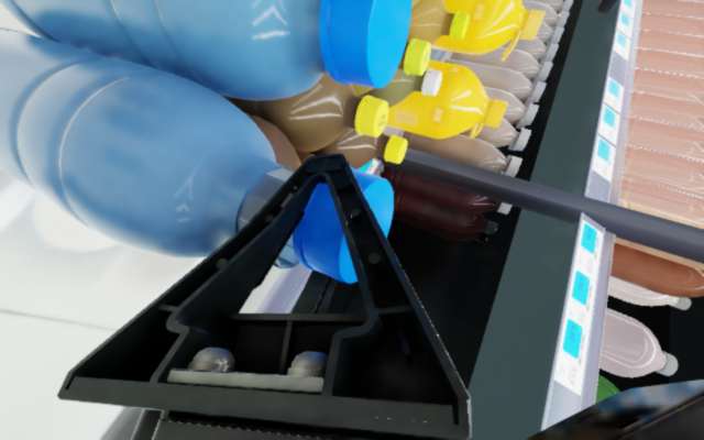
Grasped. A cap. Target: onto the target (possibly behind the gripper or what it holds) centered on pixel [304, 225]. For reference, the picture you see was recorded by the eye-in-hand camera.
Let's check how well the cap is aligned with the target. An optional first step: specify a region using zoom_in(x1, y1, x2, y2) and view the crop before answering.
zoom_in(220, 120, 390, 290)
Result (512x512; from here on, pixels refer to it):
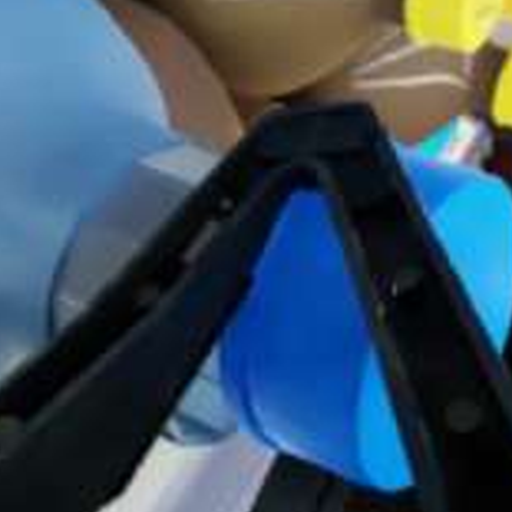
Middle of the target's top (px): [252, 317]
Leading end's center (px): [330, 292]
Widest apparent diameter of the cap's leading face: 328 px
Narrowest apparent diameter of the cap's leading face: 169 px
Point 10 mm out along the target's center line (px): [318, 347]
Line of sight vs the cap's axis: 59°
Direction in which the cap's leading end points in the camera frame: [-0.84, -0.30, 0.44]
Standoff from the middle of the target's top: 0.006 m
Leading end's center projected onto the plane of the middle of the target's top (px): [295, 278]
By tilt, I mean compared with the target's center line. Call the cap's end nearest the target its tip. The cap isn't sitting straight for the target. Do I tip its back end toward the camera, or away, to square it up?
Away
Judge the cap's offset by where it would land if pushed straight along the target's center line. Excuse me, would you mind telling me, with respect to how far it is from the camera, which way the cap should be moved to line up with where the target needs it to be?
Nearer the camera
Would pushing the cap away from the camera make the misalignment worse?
Yes
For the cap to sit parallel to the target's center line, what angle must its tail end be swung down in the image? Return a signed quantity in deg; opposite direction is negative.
2
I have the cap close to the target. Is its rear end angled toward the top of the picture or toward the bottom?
Top
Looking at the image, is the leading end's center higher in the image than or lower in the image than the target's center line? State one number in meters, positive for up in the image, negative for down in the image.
0.007
